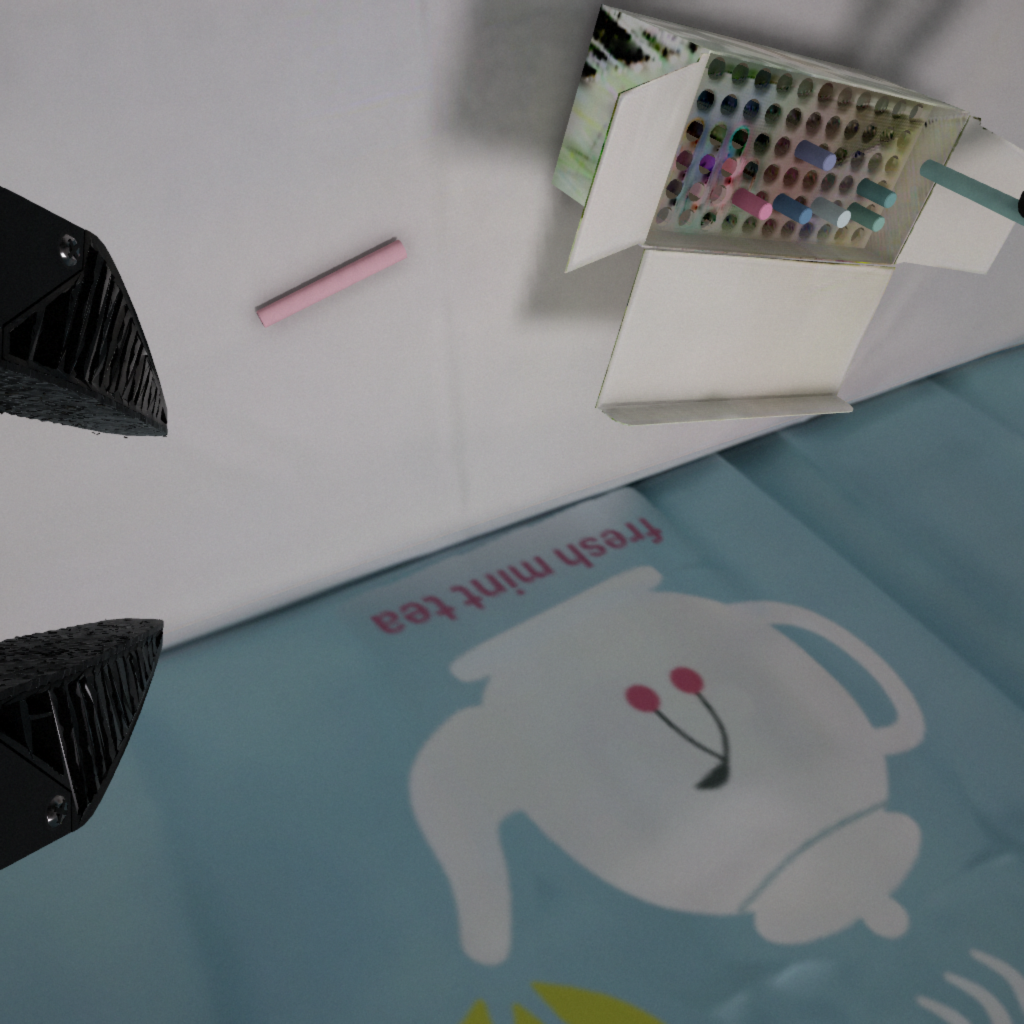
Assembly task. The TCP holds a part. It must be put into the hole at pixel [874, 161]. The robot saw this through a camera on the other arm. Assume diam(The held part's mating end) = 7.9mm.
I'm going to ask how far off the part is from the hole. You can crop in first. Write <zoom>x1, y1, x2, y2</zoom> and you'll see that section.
<zoom>840, 70, 990, 220</zoom>
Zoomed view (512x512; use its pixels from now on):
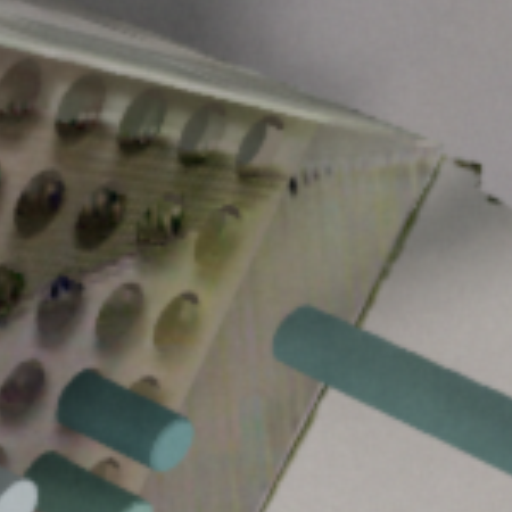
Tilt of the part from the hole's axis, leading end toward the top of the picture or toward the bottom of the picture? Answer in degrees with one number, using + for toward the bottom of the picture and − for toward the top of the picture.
-0.9
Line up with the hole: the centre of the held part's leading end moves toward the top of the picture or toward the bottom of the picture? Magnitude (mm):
6.8 mm down
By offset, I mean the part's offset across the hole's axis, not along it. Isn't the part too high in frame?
Yes
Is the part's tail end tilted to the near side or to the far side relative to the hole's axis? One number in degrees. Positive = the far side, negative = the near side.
-0.3
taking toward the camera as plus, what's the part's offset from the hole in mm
-2.4 mm
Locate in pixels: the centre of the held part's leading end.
[292, 332]
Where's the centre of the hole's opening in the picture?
[119, 312]
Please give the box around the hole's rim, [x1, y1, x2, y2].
[95, 281, 142, 343]
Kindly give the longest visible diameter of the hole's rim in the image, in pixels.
69
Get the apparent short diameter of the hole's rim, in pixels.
37
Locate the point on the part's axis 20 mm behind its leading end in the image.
[405, 385]
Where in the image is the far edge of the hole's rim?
[135, 320]
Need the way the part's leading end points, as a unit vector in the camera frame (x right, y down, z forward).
[-0.47, -0.60, 0.64]
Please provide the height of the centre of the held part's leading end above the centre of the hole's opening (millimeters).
25.7
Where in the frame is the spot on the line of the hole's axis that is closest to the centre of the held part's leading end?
[254, 376]
